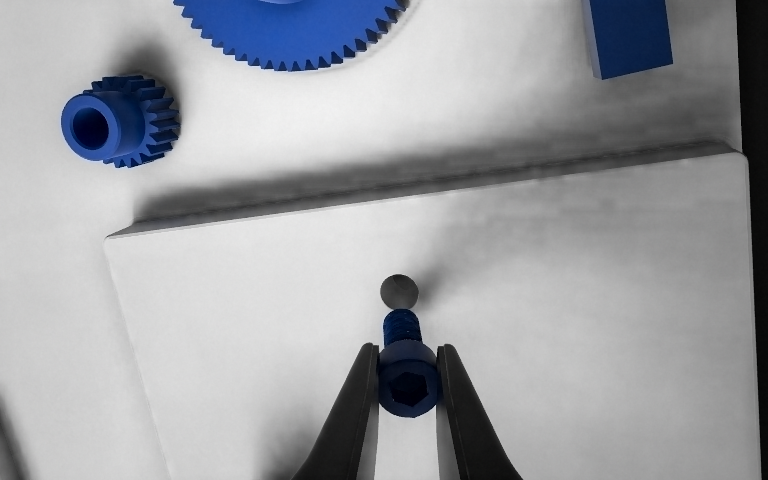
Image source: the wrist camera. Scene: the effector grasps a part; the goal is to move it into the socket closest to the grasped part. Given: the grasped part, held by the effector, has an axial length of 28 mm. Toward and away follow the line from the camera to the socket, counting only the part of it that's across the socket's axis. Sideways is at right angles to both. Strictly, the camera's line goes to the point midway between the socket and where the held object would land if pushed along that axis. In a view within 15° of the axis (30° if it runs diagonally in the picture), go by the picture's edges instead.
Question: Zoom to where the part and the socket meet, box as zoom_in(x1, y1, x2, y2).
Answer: zoom_in(330, 260, 480, 410)
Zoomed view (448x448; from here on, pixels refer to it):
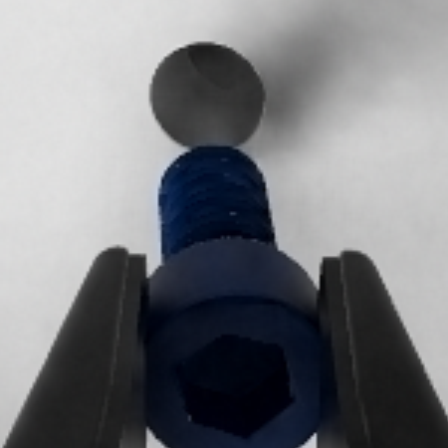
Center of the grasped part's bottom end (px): (211, 190)
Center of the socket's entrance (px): (206, 98)
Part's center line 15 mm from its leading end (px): (223, 285)
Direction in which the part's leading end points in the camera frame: [-0.03, -0.31, 0.95]
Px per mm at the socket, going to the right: 12.8
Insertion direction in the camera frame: [0.21, -0.27, 0.94]
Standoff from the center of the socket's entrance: 6.1 mm
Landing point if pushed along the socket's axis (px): (226, 160)
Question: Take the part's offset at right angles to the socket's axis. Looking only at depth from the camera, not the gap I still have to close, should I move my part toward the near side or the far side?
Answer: Toward the near side.
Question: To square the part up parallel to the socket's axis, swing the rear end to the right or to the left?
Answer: Left
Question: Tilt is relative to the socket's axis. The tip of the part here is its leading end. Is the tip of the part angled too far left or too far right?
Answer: Too far left
